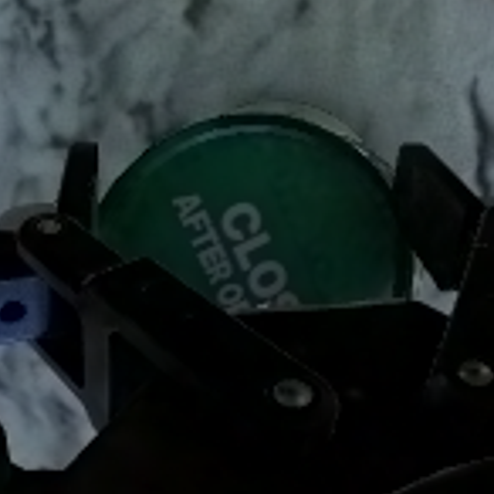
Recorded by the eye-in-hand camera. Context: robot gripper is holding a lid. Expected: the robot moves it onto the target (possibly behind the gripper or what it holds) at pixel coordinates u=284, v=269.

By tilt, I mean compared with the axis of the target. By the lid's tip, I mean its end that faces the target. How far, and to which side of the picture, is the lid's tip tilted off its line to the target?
12° to the left
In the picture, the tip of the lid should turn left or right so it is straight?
right
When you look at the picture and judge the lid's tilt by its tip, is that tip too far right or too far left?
The tip is too far left.
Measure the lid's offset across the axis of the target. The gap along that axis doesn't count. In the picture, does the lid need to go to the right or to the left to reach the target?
It needs to go to the right.
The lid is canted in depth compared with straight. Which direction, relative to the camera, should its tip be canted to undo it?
Toward the camera
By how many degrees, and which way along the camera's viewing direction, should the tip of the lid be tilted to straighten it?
9° toward the camera
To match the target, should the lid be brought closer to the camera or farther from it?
Farther
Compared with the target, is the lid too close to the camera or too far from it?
Too close
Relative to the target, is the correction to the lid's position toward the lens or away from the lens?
Away from the lens
